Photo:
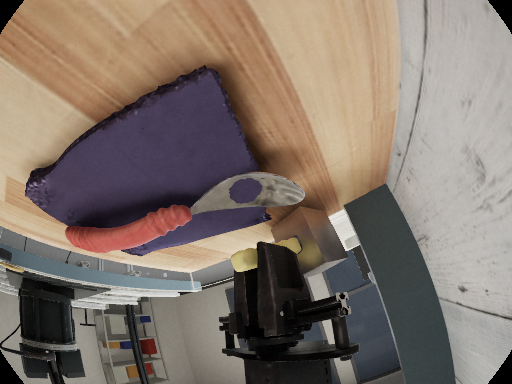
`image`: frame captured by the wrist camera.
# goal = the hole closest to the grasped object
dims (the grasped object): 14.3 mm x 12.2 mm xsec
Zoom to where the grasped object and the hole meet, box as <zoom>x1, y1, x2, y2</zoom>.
<zoom>210, 210, 310, 310</zoom>
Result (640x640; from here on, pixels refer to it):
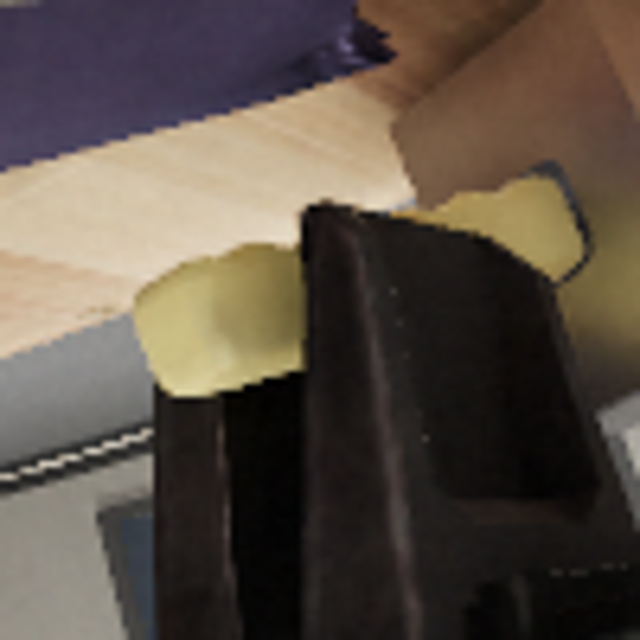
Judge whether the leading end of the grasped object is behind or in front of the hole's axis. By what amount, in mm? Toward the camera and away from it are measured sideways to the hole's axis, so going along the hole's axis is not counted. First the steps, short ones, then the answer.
Leading end at [537, 237], hole at [529, 237]
Gap along the axis ≈ 1.7 mm
Pushed straight in, it lands at [546, 236]
Its miss has a component of 16.1 px toward the viewer
Scale that way ≈ 6.68 px/mm
Offset = 16.1 / 6.68 = 2.4 mm
Answer: In front, 2.4 mm
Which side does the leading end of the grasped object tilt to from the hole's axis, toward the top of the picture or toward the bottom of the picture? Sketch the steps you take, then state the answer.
Leading end at [537, 237]
50 mm back along its center line: [208, 321]
If it were straight, that would be at [197, 246]
The difference has a component of 74.3 px toward the bottom of the picture
At about 10.91 px/mm, that's 74.3 / 10.91 = 6.8 mm
Its rear end leans asin(6.8 / 50) = 8° that way, so its leading end points toward the top of the picture
Answer: Up
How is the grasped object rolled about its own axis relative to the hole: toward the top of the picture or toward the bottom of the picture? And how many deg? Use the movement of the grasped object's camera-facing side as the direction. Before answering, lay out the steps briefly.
Across its leading end, its midline runs from [517, 195] to [557, 279]
Matched to the hole, that would run from [516, 196] to [558, 278]
So it's rolled about 2° toward the bottom of the picture
Answer: Down, 2°
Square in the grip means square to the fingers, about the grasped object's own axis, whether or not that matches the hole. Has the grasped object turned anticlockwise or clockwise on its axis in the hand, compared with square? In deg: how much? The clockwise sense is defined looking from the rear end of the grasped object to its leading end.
Anticlockwise, 4°
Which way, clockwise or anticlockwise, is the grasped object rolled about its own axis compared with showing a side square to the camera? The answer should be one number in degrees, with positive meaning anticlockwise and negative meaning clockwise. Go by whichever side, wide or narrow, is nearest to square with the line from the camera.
13
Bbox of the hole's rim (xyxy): [470, 161, 592, 311]
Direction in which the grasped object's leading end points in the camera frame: [0.72, 0.04, 0.69]
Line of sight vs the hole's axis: 38°
